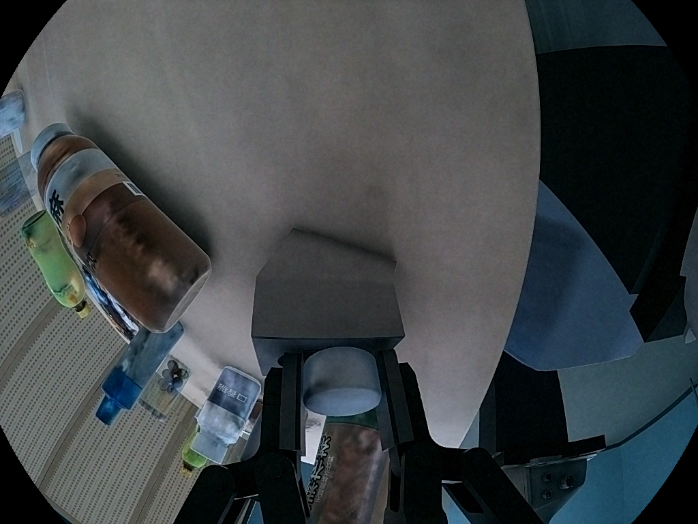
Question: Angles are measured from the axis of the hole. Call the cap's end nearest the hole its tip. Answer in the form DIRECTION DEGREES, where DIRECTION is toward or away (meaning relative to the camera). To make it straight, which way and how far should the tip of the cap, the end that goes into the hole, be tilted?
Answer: toward 15
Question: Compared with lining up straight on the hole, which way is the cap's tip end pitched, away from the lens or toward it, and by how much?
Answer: Away from the lens, 15°
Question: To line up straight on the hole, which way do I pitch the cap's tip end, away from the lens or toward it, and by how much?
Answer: Toward the lens, 15°
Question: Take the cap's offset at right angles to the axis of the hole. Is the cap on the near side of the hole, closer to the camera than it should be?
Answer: Yes
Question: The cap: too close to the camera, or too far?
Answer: Too close
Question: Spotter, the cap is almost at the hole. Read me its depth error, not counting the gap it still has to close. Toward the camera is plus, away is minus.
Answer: +6.9 mm
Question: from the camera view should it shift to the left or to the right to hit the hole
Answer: to the left
